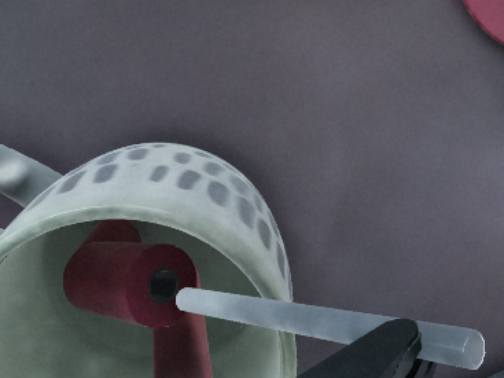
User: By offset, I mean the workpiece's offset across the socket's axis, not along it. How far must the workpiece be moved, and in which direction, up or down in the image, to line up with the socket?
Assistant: 3 mm up
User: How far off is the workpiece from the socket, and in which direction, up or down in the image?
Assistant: 3 mm down
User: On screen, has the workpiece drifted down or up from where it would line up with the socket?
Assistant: Down
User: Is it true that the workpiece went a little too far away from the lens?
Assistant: Yes
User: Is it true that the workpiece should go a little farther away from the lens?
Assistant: No
